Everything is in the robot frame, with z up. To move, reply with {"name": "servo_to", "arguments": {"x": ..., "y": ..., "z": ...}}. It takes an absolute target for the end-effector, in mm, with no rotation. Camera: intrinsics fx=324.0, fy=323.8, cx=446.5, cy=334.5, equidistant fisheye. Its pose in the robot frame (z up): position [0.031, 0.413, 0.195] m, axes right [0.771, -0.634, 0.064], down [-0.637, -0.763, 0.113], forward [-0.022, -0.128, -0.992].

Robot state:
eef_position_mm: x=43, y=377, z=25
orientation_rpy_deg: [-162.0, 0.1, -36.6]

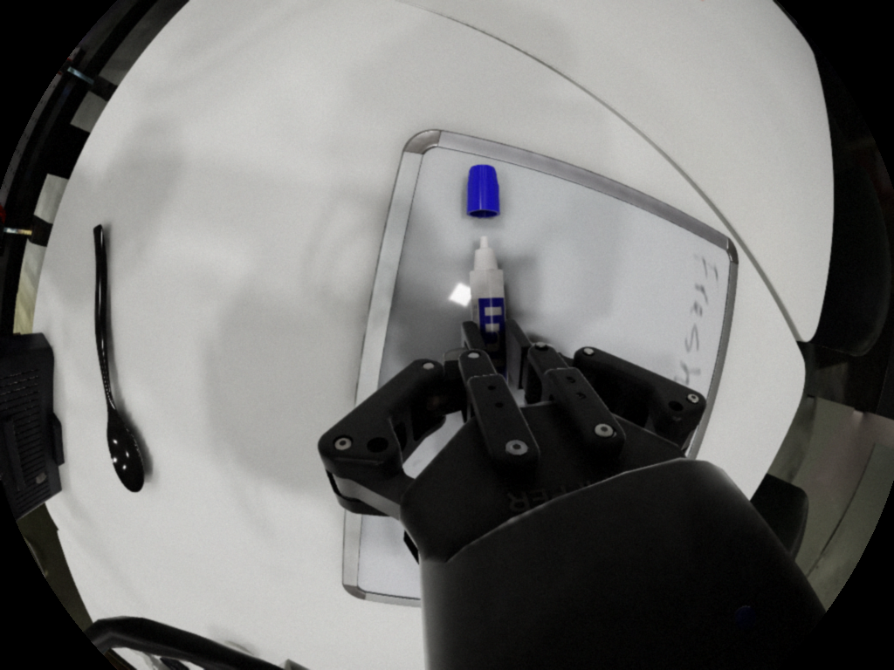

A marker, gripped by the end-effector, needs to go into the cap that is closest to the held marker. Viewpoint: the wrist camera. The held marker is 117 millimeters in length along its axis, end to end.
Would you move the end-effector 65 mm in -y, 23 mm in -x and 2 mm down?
{"name": "servo_to", "arguments": {"x": 20, "y": 312, "z": 23}}
